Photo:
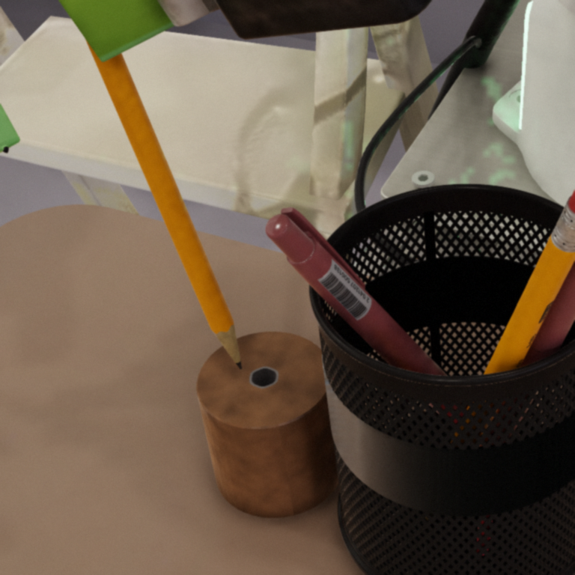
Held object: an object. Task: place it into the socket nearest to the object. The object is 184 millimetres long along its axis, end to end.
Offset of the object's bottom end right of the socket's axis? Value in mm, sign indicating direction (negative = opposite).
-7
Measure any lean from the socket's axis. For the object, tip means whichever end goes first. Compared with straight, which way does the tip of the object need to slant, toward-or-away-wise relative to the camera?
Away from the camera
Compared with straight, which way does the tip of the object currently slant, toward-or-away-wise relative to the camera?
Toward the camera
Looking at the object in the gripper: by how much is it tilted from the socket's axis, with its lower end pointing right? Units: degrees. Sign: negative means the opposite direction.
10
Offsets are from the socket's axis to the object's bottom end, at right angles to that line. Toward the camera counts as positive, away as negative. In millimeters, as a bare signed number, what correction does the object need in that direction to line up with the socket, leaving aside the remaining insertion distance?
2
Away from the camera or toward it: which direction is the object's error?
Away from the camera.
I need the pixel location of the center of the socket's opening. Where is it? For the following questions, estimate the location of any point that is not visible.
(263, 377)
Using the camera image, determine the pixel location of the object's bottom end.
(241, 368)
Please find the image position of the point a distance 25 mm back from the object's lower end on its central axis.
(215, 308)
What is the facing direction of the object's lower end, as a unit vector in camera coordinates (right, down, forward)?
[0.29, 0.77, 0.57]
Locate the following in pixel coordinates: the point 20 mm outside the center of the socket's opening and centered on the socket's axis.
(255, 330)
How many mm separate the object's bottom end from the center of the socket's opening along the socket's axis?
3 mm
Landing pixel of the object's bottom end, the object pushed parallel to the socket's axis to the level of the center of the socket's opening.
(242, 375)
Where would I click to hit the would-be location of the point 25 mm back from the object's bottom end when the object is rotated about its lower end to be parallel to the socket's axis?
(230, 309)
